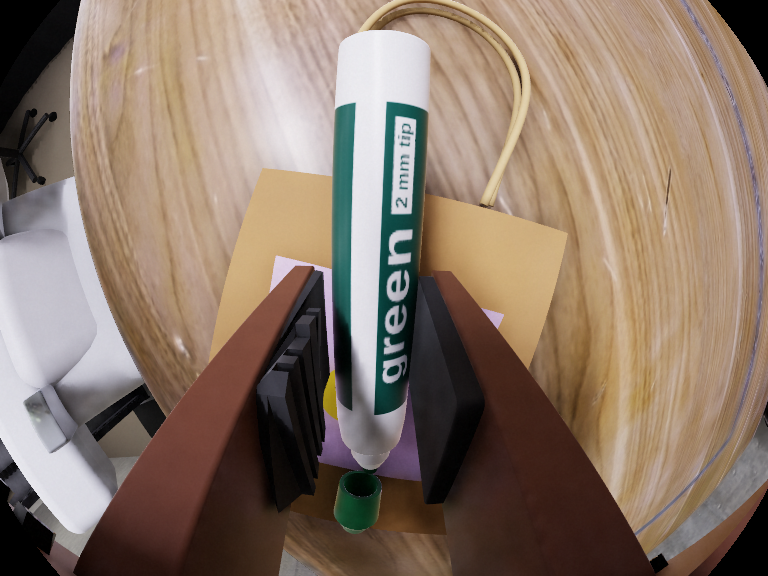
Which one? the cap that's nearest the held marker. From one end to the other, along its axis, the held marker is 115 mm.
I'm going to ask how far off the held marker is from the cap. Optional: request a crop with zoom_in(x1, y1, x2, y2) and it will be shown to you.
zoom_in(280, 360, 450, 530)
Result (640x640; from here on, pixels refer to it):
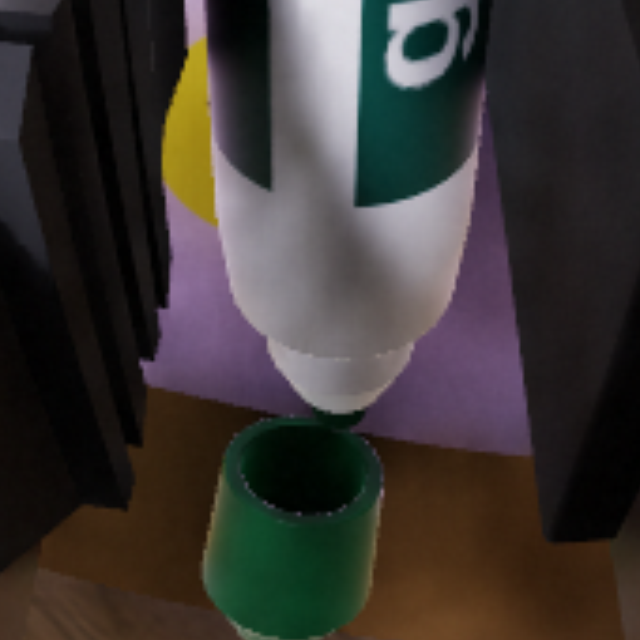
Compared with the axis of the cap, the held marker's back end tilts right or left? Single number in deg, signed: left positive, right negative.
5
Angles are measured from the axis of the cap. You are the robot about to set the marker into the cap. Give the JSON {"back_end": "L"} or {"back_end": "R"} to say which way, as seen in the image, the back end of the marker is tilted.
{"back_end": "L"}
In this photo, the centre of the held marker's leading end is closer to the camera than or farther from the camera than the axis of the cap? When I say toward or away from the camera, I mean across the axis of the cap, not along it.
closer
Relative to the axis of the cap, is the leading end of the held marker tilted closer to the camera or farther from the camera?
farther
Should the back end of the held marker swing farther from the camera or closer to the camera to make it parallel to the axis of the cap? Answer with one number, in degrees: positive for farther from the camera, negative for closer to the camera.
12
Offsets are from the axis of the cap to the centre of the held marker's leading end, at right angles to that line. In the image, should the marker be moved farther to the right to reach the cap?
No
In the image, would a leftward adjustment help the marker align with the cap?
Yes
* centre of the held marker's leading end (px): (338, 425)
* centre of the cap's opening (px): (304, 466)
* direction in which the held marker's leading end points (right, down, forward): [-0.04, 0.94, 0.35]
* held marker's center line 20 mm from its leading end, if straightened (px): (369, 253)
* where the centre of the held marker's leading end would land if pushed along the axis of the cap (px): (323, 509)
